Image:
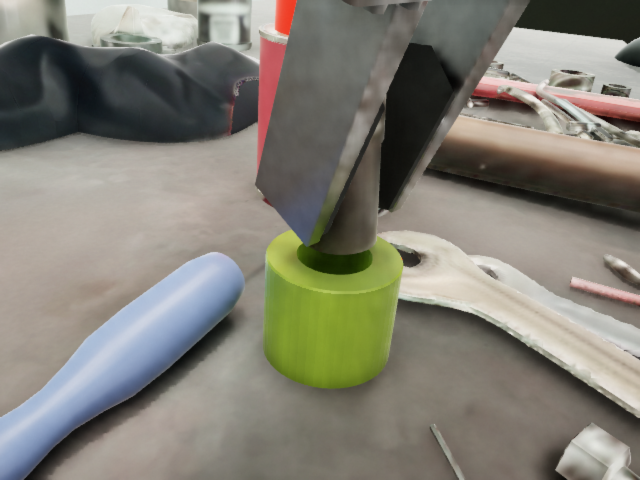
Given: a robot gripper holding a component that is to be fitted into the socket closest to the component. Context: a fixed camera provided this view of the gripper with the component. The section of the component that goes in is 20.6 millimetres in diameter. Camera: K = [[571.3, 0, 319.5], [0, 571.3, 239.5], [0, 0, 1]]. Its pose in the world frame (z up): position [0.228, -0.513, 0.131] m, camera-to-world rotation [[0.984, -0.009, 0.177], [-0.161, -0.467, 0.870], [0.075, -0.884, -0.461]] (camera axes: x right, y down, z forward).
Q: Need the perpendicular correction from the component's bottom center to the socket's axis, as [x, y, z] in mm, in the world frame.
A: [-1.8, -2.7, 0.0]
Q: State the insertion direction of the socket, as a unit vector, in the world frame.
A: [0.00, 0.00, -1.00]
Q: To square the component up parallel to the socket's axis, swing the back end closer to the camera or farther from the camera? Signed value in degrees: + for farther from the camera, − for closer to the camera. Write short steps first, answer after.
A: If it were straight, the component would be seen about 63° from end-on
It's seen about 64° from end-on
Its back end leans 64 - 63 = 1° farther from the camera, so its bottom points closer to the camera
=> -1
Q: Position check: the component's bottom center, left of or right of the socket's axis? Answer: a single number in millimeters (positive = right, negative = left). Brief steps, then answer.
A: Bottom at (340, 238), socket at (334, 254)
Gap along the axis ≈ 3.9 mm
Pushed straight in, it lands at (339, 250)
Its miss has a component of 3.8 px right
Scale that way ≈ 3.53 px/mm
Offset = 3.8 / 3.53 = 1.1 mm
=> 1.1
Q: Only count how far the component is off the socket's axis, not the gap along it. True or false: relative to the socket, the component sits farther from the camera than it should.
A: True
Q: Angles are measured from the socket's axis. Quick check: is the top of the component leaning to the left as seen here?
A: Yes.
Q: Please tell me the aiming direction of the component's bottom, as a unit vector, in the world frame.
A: [0.07, -0.03, -1.00]
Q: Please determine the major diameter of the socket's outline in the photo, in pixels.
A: 77 px
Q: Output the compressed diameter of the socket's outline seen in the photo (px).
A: 37 px
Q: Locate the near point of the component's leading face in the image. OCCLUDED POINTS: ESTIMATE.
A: (338, 254)
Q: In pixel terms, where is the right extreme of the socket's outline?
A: (373, 258)
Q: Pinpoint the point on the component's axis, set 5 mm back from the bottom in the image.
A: (340, 221)
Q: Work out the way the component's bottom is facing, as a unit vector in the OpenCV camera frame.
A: [0.00, 0.90, 0.44]
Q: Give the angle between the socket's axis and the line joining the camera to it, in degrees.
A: 61°
